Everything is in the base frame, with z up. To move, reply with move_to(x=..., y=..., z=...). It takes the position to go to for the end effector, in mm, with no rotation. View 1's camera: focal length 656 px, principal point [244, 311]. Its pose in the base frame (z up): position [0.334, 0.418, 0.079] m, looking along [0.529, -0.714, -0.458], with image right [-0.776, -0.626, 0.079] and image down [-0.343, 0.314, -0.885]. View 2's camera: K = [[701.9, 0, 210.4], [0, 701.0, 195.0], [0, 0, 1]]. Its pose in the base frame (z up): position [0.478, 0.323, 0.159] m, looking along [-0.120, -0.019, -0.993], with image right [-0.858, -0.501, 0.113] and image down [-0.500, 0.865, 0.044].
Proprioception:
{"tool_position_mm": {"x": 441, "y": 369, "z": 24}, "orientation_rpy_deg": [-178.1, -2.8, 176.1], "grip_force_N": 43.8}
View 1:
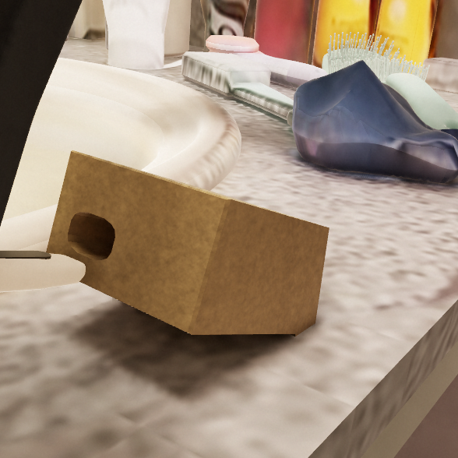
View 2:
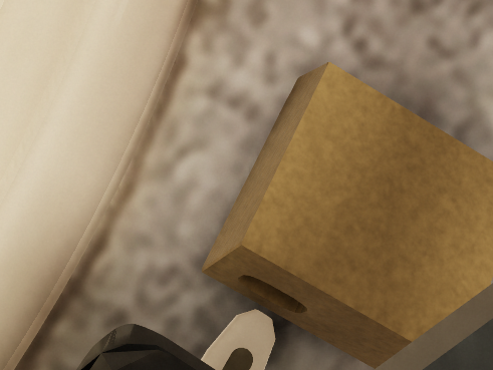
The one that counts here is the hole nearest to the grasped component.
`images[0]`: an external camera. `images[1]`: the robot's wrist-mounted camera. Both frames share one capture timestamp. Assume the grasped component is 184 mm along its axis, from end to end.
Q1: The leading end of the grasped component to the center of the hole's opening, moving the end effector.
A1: move_to(x=443, y=364, z=30)
